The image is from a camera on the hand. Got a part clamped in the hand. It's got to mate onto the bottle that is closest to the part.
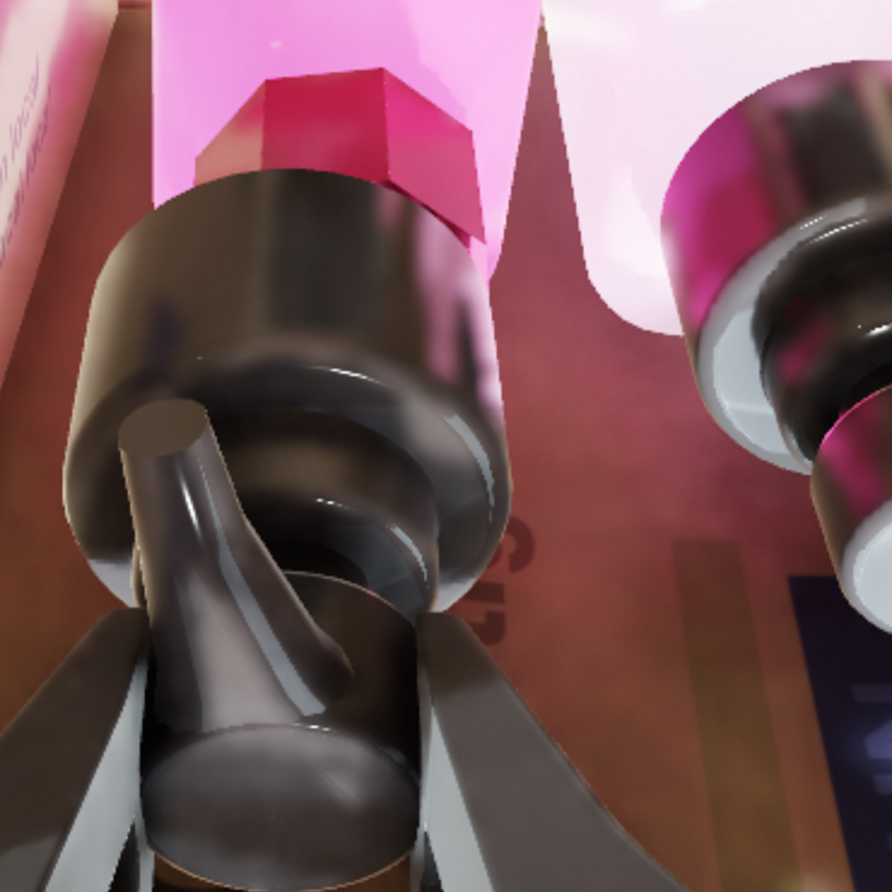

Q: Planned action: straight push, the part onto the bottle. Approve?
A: No. Shift the part 4.4 mm right and 3.7 mm farther from the camera. Then push it straight on.
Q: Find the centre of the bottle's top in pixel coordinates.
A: (339, 308)
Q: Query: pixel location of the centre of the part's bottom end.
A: (290, 336)
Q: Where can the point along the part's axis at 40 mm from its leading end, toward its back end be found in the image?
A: (282, 702)
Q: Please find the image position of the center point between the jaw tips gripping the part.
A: (282, 676)
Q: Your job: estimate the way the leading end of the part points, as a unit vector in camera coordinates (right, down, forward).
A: [0.02, -0.66, 0.75]
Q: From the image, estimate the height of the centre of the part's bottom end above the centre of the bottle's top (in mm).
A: 8.6 mm
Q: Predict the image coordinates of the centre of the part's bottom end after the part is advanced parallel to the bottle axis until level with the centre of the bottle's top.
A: (292, 276)
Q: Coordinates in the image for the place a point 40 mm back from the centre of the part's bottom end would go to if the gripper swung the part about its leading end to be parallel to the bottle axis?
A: (279, 700)
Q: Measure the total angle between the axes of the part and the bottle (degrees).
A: 0°
